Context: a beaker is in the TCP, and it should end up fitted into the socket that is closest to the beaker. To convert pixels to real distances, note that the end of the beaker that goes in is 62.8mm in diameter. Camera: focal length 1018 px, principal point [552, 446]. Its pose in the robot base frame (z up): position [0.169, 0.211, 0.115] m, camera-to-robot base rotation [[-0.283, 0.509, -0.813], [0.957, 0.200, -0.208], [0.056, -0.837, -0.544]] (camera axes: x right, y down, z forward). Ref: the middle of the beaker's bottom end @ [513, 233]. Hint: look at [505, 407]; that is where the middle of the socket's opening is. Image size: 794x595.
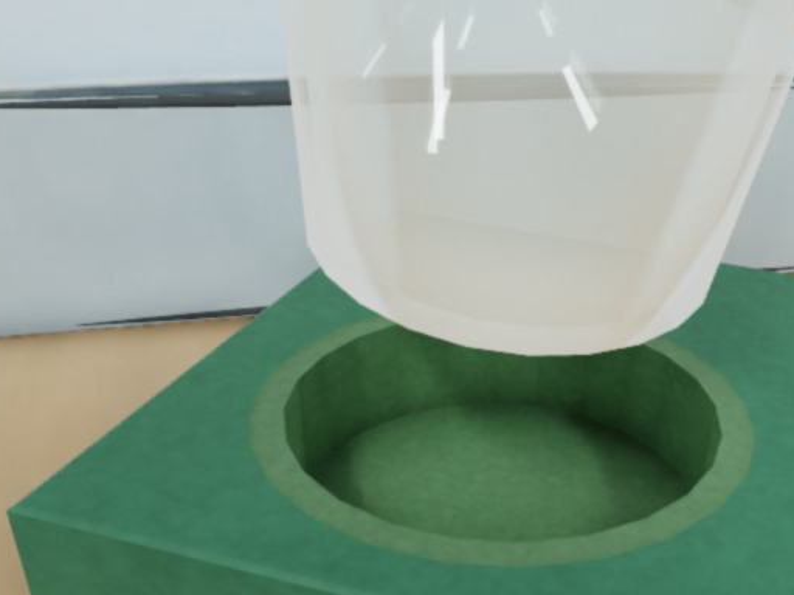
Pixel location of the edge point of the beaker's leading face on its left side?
[306, 207]

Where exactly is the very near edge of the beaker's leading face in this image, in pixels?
[506, 354]

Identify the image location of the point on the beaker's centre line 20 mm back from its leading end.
[531, 103]

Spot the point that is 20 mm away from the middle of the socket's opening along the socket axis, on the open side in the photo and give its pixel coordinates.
[509, 286]

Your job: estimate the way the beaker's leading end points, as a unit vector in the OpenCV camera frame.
[-0.15, 0.74, 0.65]

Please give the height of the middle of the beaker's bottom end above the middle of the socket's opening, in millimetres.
25

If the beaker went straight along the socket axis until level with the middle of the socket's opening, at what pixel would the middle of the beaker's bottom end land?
[508, 378]

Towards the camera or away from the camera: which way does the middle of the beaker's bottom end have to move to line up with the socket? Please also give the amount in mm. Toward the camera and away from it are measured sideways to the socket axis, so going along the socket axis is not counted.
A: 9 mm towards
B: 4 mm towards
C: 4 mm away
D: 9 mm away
A

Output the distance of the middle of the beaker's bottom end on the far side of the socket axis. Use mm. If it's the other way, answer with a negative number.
9

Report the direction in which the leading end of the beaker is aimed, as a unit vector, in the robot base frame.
[-0.11, -0.13, -0.99]

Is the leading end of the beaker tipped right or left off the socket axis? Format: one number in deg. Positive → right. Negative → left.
-5

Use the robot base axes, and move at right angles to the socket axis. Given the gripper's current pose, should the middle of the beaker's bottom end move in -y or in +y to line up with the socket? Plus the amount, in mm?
2 mm +y

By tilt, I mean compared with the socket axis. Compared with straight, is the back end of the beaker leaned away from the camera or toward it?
Toward the camera

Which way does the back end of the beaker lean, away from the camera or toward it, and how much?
Toward the camera, 8 degrees.

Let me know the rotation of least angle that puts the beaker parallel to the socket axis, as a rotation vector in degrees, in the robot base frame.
[7, -6, 0]
